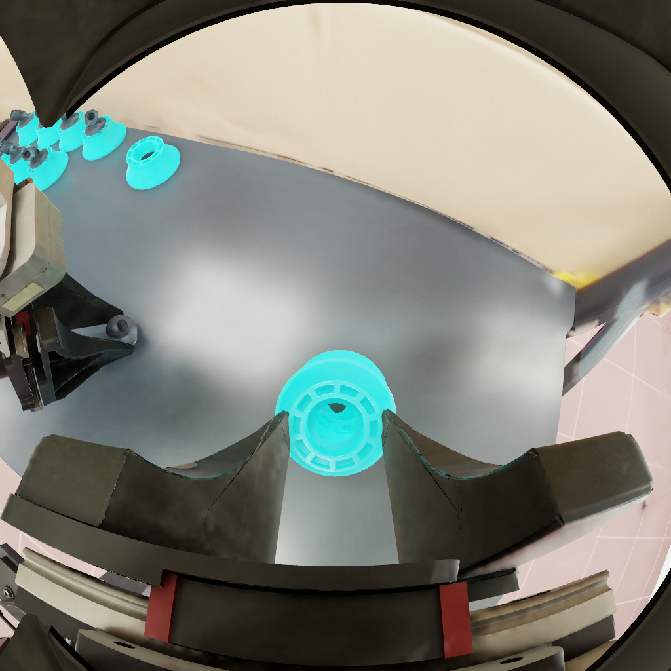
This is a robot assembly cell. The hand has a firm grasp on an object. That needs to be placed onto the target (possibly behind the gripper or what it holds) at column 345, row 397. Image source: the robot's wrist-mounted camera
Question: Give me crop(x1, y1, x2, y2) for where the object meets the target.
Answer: crop(220, 320, 420, 520)
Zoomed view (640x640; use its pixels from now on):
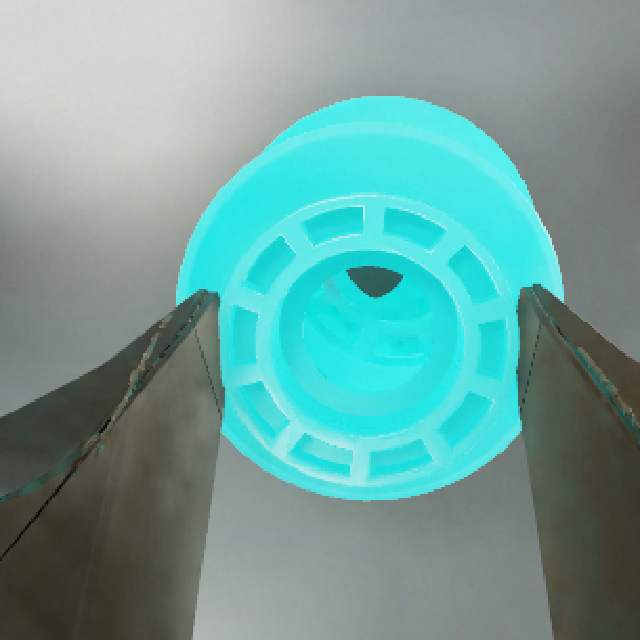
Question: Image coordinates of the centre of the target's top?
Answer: [402, 248]
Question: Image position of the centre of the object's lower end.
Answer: [370, 315]
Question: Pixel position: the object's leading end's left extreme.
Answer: [177, 309]
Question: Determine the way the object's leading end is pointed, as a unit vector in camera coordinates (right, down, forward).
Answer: [0.02, 0.09, 1.00]
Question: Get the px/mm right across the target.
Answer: 5.7
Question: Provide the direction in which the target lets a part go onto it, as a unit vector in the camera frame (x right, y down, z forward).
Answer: [-0.10, 0.22, 0.97]
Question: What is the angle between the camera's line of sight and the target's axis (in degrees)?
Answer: 7.7°
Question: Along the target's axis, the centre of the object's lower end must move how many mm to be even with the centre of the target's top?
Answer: Hard to tell from nearly end-on: probably 1 to 21 mm. A look from the side would help.
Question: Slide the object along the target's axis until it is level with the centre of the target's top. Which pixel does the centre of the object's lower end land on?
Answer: [362, 312]
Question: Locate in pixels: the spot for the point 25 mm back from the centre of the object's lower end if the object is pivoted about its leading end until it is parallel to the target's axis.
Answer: [388, 320]
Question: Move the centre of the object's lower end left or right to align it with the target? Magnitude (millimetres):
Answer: Right, 7.0 mm
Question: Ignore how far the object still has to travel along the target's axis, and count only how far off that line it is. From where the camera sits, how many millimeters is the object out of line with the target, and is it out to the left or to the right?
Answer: 7.0 mm, to the left
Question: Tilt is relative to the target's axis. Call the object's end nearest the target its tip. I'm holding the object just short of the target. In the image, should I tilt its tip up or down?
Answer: Down
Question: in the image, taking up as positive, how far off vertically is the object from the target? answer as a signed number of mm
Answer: -11.3 mm
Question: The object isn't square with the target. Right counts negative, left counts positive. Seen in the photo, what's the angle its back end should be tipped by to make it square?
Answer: -6.5°
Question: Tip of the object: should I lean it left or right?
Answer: Left.
